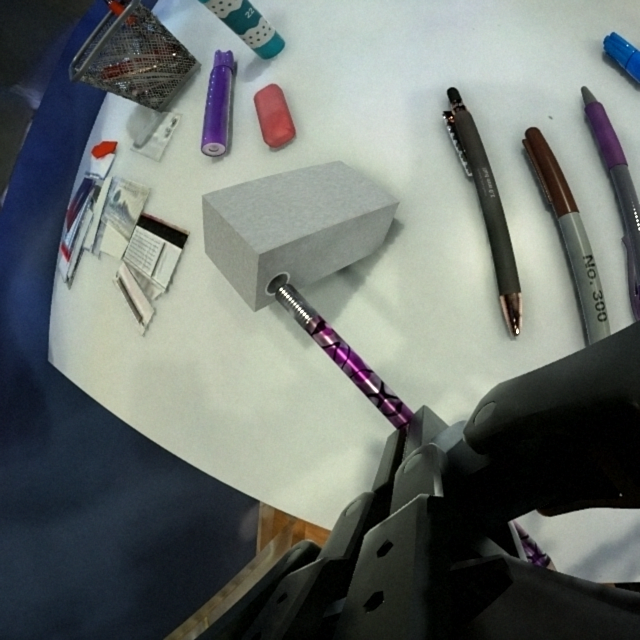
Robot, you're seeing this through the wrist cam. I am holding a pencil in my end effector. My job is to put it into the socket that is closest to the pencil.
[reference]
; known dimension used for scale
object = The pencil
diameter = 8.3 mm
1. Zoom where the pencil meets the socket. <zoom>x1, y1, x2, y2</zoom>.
<zoom>250, 260, 350, 360</zoom>
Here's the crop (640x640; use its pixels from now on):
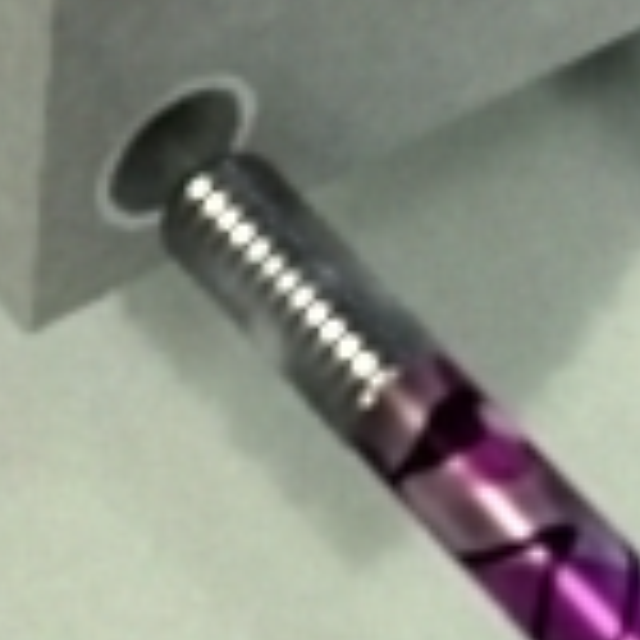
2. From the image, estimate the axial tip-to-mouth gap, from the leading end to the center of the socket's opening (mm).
1.5 mm
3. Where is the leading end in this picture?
x=207, y=195
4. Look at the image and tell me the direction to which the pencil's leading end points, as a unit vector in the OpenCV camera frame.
[-0.64, -0.68, 0.35]
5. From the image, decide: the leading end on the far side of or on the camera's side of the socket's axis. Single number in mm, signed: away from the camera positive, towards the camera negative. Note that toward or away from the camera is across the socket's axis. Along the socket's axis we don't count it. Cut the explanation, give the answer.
+3.7
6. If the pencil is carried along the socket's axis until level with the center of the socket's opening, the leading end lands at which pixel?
x=192, y=179
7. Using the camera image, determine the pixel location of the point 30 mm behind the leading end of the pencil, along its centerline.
x=532, y=544
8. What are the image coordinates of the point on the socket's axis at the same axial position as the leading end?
x=191, y=168
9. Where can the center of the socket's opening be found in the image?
x=176, y=152
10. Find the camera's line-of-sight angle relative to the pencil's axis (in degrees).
61°
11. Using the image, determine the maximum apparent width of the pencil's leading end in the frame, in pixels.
136 px
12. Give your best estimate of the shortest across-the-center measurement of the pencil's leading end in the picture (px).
65 px
